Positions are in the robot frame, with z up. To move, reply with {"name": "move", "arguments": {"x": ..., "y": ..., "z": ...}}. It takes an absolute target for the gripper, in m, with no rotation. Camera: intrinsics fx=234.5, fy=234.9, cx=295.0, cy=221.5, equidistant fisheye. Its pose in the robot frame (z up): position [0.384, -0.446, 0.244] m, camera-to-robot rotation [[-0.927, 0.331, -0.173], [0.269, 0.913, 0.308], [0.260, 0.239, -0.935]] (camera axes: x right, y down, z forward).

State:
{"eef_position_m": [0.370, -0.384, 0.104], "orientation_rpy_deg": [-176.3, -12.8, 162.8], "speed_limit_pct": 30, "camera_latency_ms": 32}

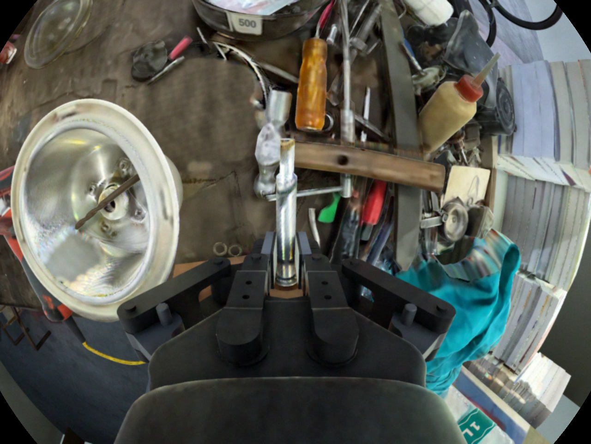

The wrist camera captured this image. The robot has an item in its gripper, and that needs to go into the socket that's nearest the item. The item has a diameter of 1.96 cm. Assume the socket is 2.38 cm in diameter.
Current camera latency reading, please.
32 ms
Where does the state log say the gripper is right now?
[0.370, -0.384, 0.104]
